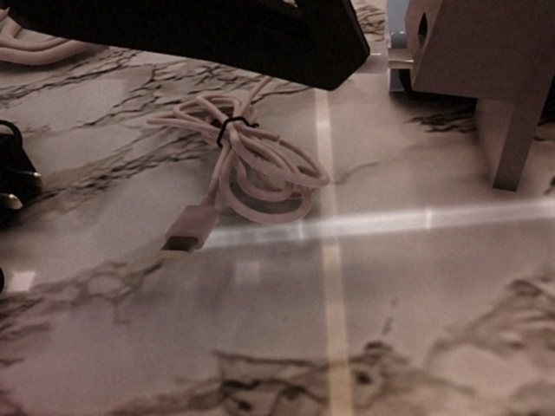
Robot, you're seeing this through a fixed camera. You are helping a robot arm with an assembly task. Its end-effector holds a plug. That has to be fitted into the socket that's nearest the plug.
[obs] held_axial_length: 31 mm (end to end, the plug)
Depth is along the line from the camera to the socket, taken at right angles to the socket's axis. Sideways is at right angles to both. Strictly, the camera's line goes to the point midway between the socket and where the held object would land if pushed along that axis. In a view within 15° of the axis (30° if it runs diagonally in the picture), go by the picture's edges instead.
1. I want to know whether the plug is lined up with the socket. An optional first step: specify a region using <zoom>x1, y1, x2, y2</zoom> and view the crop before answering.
<zoom>330, 0, 510, 180</zoom>
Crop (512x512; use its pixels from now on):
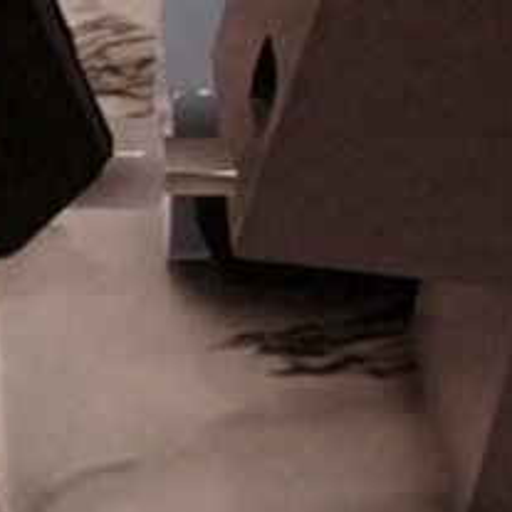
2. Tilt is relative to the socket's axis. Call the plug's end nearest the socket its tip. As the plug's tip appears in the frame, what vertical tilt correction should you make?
Tip tilted down
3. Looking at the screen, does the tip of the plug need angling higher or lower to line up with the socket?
Lower
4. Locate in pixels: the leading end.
(232,165)
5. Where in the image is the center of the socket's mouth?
(263,87)
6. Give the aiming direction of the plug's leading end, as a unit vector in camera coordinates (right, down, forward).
[1.00, 0.04, -0.07]
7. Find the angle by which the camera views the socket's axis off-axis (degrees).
78°
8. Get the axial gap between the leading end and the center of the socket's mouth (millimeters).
1 mm
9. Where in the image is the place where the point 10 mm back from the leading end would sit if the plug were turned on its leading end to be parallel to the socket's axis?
(132,154)
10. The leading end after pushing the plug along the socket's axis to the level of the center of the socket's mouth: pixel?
(246,167)
